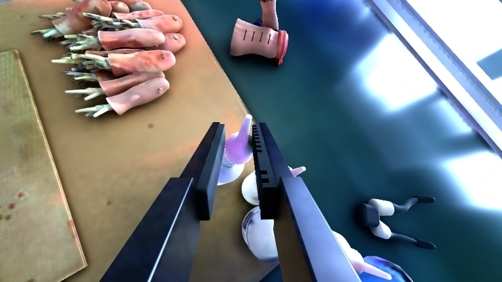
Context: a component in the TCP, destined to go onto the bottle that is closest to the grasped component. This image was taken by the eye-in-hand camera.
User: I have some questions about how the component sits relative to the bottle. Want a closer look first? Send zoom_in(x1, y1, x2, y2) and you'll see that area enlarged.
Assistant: zoom_in(170, 100, 270, 200)
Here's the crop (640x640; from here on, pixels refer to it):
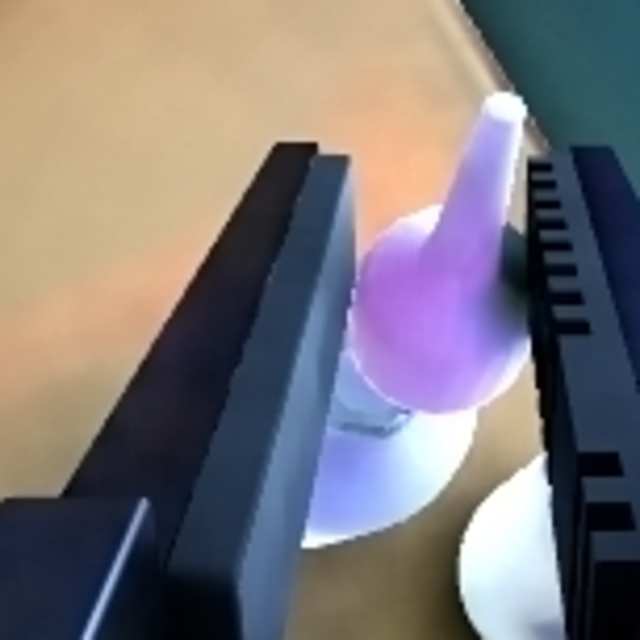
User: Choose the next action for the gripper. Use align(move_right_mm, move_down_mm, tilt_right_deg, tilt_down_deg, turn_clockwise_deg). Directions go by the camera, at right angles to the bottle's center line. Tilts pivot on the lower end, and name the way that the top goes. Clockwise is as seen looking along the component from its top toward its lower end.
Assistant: align(-4.6, -1.5, 1, 13, 0)
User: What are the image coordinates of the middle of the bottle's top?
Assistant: (369, 372)
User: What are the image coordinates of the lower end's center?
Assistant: (436, 335)
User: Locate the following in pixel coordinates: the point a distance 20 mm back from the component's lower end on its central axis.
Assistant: (467, 221)
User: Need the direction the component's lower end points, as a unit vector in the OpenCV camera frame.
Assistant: [-0.18, 0.50, 0.85]
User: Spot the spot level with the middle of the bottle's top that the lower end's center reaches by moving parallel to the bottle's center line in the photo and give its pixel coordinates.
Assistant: (409, 386)
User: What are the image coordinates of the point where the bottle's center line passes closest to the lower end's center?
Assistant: (388, 317)
